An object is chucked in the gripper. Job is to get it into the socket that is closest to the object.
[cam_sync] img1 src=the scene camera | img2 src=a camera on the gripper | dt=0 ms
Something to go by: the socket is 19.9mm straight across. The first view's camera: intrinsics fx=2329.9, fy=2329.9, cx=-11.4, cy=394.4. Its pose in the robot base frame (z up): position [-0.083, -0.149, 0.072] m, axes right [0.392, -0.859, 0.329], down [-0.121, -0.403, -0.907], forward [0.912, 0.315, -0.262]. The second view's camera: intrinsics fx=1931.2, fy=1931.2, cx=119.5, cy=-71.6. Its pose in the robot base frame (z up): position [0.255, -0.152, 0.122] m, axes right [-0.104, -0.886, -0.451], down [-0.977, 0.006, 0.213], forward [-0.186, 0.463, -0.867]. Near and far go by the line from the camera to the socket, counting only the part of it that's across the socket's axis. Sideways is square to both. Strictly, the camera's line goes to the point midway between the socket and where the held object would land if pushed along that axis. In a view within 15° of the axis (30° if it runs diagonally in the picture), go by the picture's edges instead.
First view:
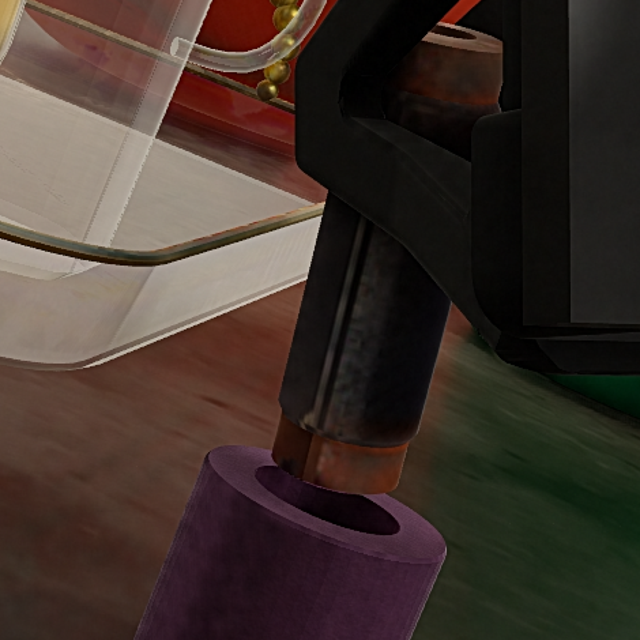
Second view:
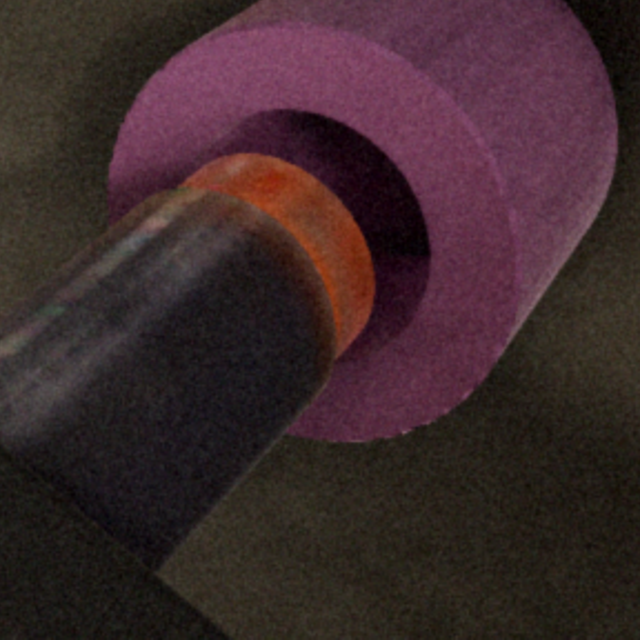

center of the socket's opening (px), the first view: (327, 499)
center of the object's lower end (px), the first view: (333, 472)
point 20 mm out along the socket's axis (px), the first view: (385, 357)
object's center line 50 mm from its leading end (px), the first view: (428, 92)
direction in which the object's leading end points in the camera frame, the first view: [-0.18, 0.93, 0.32]
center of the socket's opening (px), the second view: (301, 238)
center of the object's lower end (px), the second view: (274, 254)
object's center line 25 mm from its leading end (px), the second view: (85, 434)
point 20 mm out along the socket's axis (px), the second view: (187, 346)
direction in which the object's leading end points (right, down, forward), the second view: [0.54, -0.32, 0.78]
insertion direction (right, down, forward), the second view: [0.45, -0.21, 0.87]
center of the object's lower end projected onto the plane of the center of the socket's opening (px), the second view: (293, 236)
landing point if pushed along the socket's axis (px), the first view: (323, 497)
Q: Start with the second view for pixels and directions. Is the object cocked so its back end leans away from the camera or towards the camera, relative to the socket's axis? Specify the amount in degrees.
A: away, 9 deg
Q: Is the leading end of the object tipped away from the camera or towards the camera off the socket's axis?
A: towards
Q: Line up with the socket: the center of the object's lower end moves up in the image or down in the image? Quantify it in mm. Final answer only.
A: 0 mm
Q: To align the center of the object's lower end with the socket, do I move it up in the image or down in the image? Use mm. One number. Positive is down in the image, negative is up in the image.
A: 0
